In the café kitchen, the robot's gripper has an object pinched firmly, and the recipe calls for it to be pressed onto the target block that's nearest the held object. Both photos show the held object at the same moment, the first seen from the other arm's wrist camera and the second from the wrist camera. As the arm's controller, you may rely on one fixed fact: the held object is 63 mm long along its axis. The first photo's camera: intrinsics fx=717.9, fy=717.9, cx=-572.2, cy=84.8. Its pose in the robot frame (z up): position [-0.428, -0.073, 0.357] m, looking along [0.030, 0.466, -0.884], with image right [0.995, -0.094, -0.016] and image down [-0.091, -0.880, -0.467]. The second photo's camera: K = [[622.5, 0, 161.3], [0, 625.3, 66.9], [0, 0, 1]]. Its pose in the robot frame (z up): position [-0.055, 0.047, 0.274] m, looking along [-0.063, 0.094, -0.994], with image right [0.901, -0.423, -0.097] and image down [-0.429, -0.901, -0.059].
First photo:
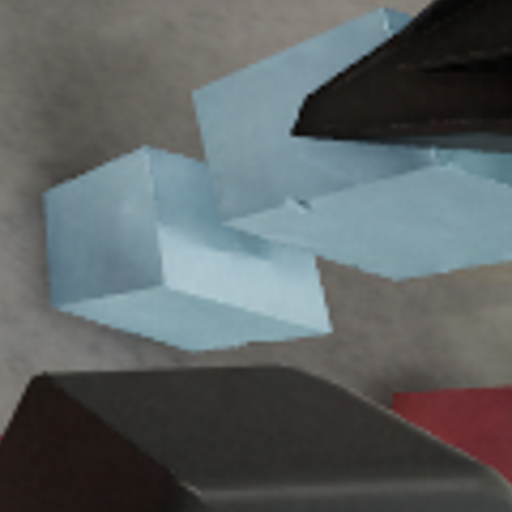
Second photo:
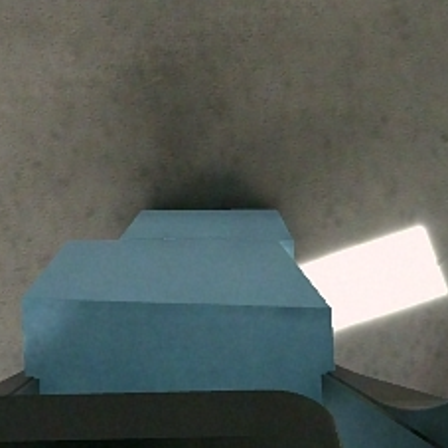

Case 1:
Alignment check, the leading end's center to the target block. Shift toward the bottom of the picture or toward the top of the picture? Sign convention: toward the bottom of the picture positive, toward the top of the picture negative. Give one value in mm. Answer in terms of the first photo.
12

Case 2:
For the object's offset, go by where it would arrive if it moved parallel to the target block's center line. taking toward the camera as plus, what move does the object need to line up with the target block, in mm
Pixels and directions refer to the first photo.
-2 mm

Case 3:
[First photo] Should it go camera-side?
No.

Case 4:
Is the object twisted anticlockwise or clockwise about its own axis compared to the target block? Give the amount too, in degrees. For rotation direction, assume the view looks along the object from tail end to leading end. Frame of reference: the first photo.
0 degrees

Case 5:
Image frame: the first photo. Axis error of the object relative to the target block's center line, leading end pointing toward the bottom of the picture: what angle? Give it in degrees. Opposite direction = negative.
-2

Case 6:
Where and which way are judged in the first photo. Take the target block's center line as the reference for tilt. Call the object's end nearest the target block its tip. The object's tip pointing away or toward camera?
toward
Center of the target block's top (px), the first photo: x=234, y=233
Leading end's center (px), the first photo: x=286, y=180
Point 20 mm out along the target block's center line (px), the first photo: x=284, y=219
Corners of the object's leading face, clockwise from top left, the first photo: x=191, y=91, x=349, y=139, x=394, y=281, x=218, y=225
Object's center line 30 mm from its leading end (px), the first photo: x=384, y=150
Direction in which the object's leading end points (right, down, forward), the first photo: [-0.07, 0.46, 0.88]
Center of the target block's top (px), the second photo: x=208, y=335
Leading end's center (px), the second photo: x=174, y=344
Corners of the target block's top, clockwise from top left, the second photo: x=118, y=237, x=294, y=236, x=302, y=437, x=122, y=433
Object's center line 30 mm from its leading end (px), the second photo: x=175, y=389
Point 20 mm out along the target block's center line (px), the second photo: x=206, y=359
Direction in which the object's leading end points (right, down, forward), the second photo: [0.01, 0.09, 1.00]
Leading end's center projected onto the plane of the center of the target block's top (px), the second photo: x=181, y=307
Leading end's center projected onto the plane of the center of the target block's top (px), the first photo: x=207, y=207

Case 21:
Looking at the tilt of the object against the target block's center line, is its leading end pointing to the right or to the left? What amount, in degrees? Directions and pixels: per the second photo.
Left, 5 degrees

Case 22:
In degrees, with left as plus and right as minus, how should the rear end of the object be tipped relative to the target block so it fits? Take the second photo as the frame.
+5°

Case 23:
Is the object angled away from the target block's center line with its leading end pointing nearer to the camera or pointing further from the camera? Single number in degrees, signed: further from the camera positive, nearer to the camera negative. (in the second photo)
2
